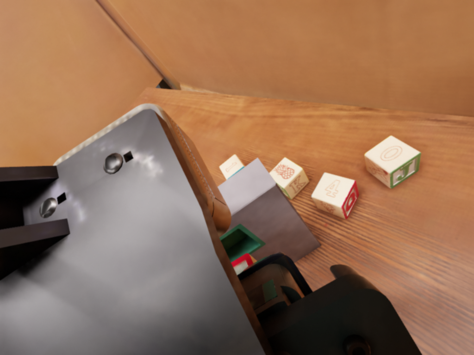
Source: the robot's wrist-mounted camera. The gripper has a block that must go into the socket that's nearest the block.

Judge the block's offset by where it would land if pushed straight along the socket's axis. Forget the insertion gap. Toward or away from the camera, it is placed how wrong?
Too far away from the camera
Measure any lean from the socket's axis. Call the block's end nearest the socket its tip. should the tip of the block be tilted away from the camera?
no
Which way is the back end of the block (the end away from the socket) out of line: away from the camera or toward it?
Toward it
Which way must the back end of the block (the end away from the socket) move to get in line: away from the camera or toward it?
Away from the camera
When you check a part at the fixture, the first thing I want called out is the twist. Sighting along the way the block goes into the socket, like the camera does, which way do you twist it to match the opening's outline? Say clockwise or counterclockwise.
counterclockwise
